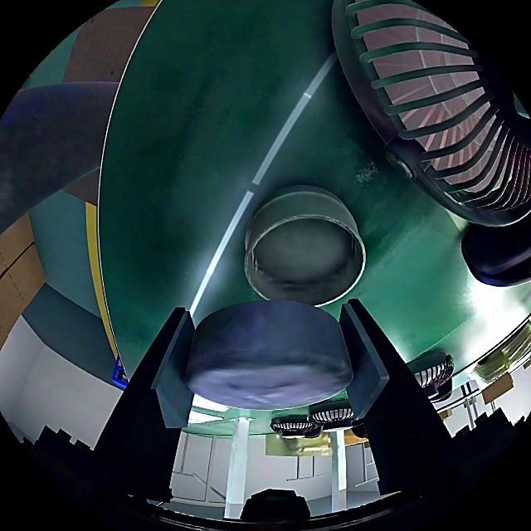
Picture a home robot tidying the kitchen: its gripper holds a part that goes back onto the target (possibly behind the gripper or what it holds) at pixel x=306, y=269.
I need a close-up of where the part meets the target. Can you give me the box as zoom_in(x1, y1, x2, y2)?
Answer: zoom_in(160, 220, 460, 520)
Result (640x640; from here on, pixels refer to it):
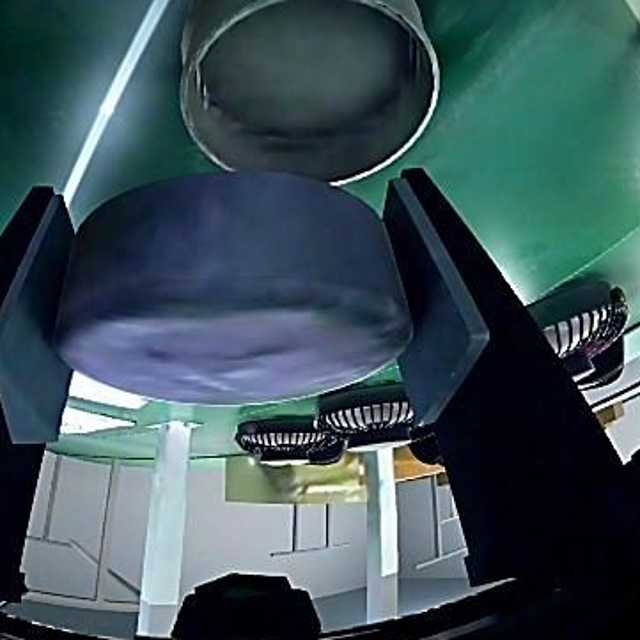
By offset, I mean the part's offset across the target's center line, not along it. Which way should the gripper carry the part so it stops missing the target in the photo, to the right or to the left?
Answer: It should carry it to the right.
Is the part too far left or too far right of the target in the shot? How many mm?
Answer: Left, 17.7 mm
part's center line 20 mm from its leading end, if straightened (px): (226, 371)
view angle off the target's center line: 41.2°
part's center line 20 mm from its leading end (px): (234, 371)
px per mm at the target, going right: 4.5
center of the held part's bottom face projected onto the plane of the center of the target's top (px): (237, 155)
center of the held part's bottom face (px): (231, 275)
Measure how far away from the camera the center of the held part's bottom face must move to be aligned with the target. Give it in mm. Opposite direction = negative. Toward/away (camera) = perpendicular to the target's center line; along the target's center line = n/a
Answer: -14.9
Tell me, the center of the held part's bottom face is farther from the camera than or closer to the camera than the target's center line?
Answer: farther
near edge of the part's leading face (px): (211, 171)
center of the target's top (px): (312, 105)
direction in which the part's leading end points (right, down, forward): [-0.02, -0.62, 0.78]
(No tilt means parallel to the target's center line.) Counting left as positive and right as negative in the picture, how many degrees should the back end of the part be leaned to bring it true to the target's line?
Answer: 4.3°
